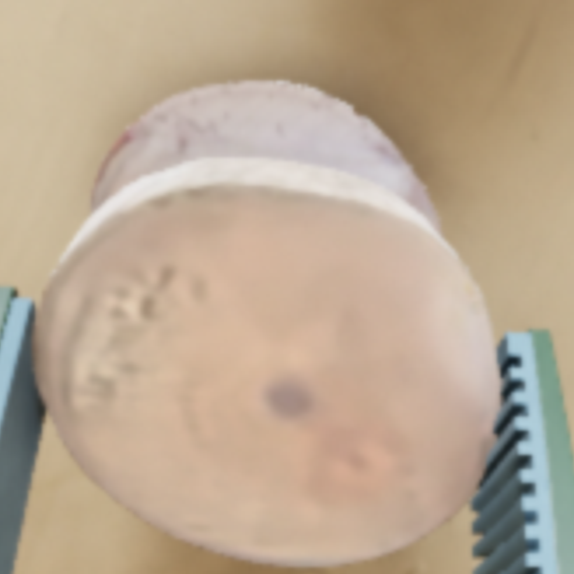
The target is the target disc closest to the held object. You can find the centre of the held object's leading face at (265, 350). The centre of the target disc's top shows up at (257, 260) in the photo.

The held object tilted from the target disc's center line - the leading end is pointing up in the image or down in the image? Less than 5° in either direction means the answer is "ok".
ok

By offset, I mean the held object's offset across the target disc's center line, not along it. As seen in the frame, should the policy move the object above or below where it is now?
Above

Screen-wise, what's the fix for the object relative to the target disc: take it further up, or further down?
Take it further up on the screen.

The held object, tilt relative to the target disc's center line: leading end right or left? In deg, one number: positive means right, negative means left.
-9

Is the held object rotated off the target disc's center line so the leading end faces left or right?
left
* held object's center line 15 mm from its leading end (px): (261, 388)
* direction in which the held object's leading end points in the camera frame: [0.07, -0.21, 0.97]
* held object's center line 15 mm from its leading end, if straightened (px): (245, 387)
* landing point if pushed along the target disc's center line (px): (286, 310)
